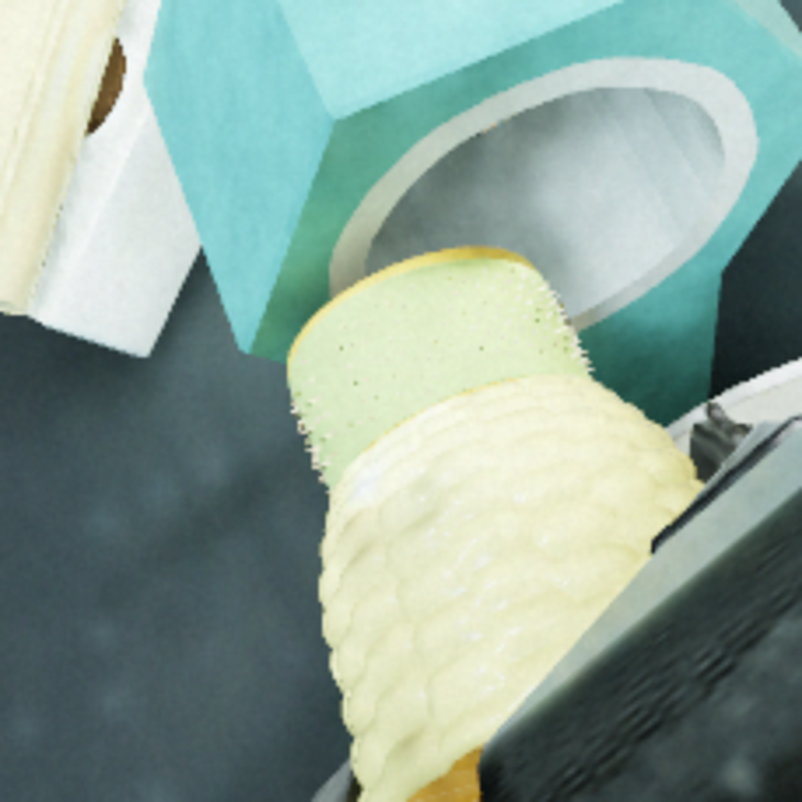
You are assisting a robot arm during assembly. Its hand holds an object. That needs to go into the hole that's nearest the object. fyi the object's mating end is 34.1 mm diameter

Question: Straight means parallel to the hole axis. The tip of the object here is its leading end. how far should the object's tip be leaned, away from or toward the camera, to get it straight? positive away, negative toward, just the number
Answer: +3°
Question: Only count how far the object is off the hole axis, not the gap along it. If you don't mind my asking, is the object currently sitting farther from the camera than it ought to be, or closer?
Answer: farther
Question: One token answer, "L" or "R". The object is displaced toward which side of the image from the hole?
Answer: L
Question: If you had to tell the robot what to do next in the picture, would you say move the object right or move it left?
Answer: I'd say move it right.
